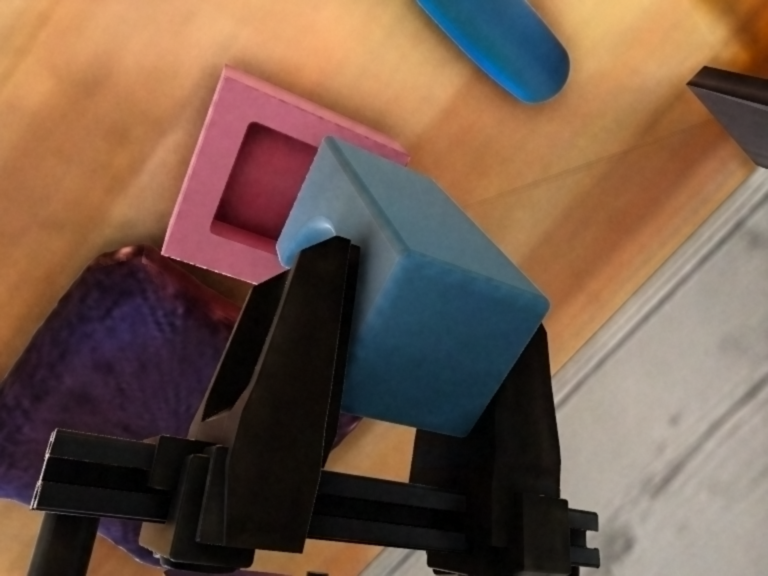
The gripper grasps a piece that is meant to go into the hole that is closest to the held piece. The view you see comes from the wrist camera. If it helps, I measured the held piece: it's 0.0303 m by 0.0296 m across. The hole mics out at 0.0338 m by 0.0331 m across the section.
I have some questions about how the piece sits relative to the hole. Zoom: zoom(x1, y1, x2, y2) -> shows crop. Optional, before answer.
zoom(80, 0, 530, 450)
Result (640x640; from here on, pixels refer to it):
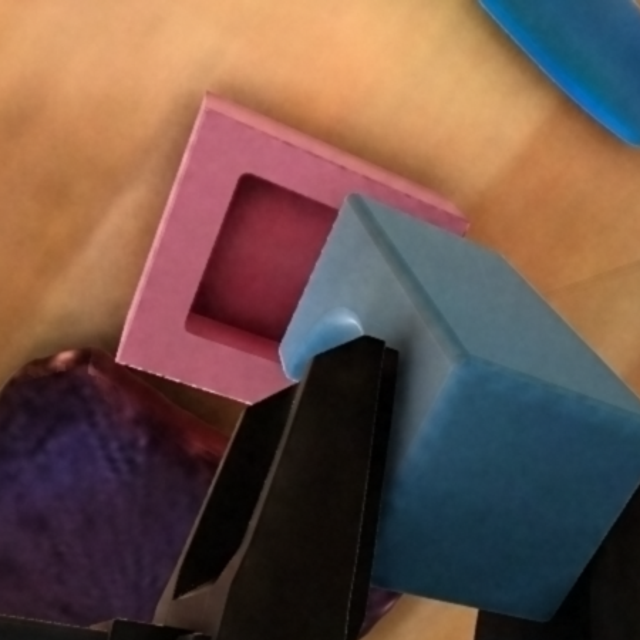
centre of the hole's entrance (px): (292, 283)
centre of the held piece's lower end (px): (389, 301)
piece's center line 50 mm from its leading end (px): (482, 460)
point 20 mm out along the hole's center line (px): (301, 317)
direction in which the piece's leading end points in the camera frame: [-0.27, -0.49, 0.83]
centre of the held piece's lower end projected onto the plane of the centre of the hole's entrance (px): (365, 254)
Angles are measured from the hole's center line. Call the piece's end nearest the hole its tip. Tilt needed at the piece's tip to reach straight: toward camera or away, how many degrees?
Away, 5°
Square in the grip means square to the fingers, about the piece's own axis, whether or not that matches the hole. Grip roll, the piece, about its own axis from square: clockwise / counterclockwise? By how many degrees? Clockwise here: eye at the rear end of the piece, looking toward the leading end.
0 degrees
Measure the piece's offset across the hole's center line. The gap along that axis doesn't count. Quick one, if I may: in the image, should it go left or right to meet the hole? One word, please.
left
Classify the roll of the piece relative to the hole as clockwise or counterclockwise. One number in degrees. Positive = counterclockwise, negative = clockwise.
-1
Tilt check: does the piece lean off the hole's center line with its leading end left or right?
left
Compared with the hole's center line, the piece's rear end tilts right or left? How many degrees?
right, 2 degrees
